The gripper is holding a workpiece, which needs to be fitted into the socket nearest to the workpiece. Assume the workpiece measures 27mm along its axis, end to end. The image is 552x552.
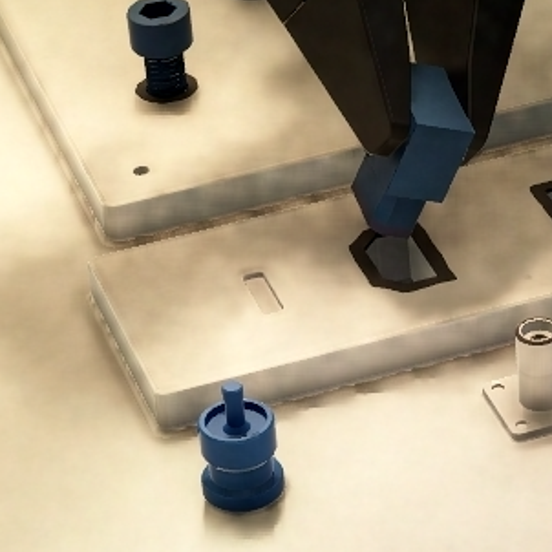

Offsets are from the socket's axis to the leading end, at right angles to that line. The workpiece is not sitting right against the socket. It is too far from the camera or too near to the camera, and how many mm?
Too far from the camera, by 2.2 mm.

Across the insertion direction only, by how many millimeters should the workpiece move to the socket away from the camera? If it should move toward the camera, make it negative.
-2.2 mm

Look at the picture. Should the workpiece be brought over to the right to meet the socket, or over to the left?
right

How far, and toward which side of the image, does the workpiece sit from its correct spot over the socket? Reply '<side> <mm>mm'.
left 3.0mm

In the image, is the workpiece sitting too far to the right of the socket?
No

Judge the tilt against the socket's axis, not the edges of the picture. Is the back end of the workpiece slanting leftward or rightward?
It slants rightward.

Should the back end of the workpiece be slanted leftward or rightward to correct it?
It should be slanted leftward.
